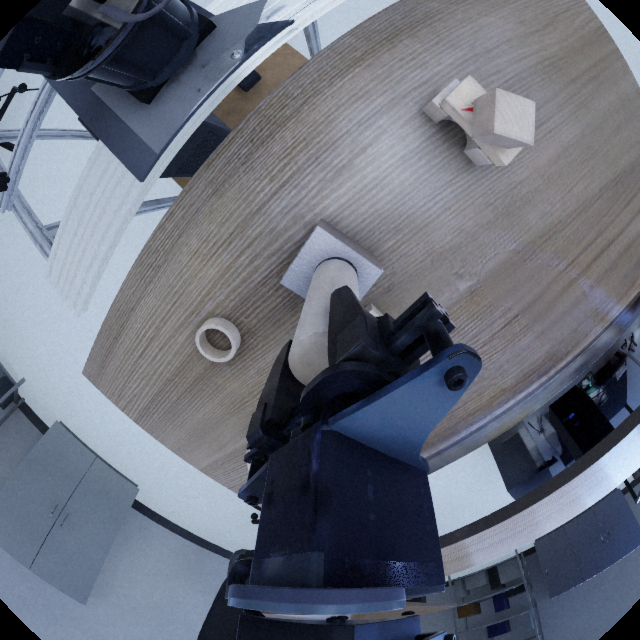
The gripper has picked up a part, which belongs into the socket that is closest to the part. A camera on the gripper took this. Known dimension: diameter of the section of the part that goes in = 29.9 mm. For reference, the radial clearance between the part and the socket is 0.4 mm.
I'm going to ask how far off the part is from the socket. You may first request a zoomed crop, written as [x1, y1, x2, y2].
[240, 210, 410, 380]
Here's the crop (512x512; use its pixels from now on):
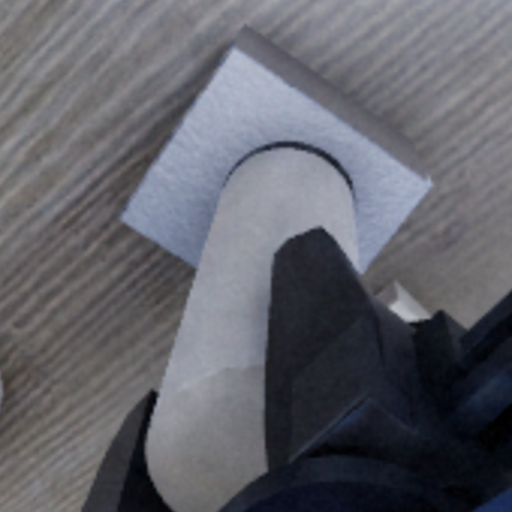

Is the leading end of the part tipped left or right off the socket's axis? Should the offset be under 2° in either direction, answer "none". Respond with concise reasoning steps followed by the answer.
Leading end at (286, 212)
50 mm back along its center line: (274, 319)
If it were straight, that would be at (280, 307)
The difference has a component of 6.0 px left
At about 5.94 px/mm, that's 6.0 / 5.94 = 1.0 mm
Its tail end leans asin(1.0 / 50) = 1° that way, so its leading end points right
=> none

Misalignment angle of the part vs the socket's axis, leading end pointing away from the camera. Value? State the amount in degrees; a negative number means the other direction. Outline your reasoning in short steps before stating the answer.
If it were straight, the part would be seen about 18° from end-on
It's seen about 21° from end-on
Its tail end leans 21 - 18 = 3° farther from the camera, so its leading end points closer to the camera
=> -3

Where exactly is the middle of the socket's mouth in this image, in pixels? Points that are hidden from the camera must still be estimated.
(288, 207)

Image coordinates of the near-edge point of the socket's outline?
(291, 141)

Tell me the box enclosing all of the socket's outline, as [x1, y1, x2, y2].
[219, 141, 356, 270]

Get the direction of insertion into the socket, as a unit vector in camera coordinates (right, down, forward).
[0.07, -0.44, 0.90]

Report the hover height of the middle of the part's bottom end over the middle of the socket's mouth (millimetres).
3.1 mm

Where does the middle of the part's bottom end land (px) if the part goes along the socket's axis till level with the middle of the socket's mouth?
(286, 208)
